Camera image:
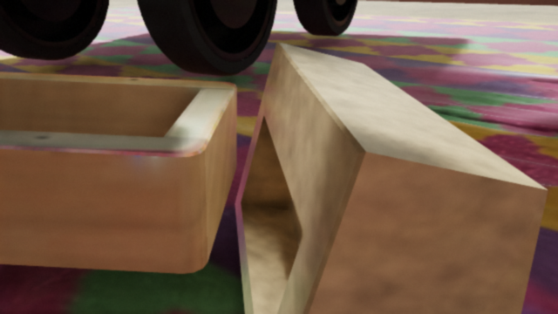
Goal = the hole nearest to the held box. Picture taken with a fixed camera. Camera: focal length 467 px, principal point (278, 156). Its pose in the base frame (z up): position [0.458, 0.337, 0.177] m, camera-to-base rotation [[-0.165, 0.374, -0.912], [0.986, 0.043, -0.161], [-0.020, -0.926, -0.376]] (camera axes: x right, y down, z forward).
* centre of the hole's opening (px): (262, 213)
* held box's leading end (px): (224, 159)
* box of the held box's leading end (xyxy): [202, 83, 237, 270]
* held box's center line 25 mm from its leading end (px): (153, 156)
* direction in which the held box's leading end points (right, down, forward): [1.00, 0.05, -0.02]
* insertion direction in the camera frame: [0.96, 0.19, 0.22]
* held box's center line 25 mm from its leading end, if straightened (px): (151, 145)
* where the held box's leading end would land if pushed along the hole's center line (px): (260, 166)
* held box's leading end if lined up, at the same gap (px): (222, 206)
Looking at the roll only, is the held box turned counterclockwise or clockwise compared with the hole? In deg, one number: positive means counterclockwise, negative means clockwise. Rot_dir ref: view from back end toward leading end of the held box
-1
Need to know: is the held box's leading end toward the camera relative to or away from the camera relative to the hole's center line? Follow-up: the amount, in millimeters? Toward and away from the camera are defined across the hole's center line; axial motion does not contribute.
18.4 mm away
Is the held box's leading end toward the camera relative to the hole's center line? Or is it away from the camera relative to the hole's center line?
away
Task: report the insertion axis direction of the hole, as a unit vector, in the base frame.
[-0.28, 0.92, -0.28]
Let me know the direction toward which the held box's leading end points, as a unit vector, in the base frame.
[-0.13, 0.99, -0.06]
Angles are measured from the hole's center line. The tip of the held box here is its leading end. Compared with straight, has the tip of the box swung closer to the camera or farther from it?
closer
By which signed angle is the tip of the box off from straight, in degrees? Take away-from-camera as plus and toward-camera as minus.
-14°
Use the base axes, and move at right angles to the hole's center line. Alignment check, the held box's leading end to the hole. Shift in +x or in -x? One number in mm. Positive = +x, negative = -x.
22.4
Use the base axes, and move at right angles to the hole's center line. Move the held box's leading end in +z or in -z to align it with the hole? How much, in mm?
5.9 mm -z
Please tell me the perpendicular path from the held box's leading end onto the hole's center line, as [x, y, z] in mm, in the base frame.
[22.4, 5.1, -5.9]
